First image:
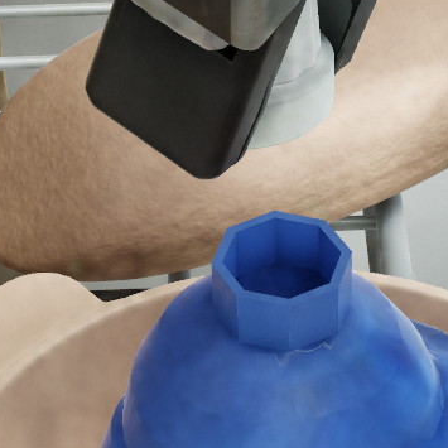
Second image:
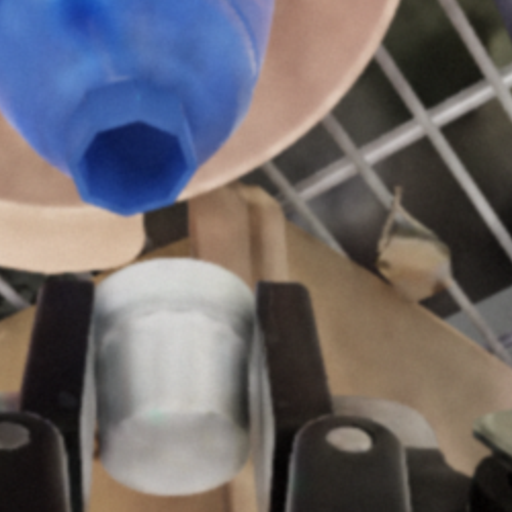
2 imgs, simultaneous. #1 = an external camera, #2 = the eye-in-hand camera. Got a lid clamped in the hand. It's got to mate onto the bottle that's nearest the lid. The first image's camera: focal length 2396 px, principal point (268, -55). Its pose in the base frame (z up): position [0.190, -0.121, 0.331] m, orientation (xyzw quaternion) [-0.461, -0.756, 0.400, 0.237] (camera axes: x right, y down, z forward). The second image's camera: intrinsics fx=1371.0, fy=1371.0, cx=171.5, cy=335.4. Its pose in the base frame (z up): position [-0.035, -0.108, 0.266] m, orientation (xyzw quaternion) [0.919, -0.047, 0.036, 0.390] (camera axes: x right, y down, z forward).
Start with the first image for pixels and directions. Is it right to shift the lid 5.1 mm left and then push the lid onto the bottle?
Not yet. That move goes the wrong way. Swing the lid's tail end 2 degrees right and 6 degrees towards the camera, pivoting on its leading end. Shift the lid 5.1 mm right. Then push it straight on.
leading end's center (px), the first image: (243, 101)
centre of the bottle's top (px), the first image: (282, 257)
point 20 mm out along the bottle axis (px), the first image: (281, 146)
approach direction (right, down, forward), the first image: [0.01, 0.82, 0.57]
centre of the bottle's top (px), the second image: (133, 166)
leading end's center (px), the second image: (169, 316)
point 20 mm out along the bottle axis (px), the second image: (145, 256)
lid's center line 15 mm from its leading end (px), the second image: (173, 404)
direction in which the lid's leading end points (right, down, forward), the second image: [-0.04, -0.78, 0.63]
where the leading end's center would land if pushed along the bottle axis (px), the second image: (150, 187)
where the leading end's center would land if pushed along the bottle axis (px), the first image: (246, 257)
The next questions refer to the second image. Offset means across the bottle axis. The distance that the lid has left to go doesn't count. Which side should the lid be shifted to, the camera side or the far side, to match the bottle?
The camera side, 4.6 mm.
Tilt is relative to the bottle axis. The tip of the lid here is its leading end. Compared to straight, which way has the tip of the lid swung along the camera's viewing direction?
Toward the camera
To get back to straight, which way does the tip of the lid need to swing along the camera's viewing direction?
Away from the camera
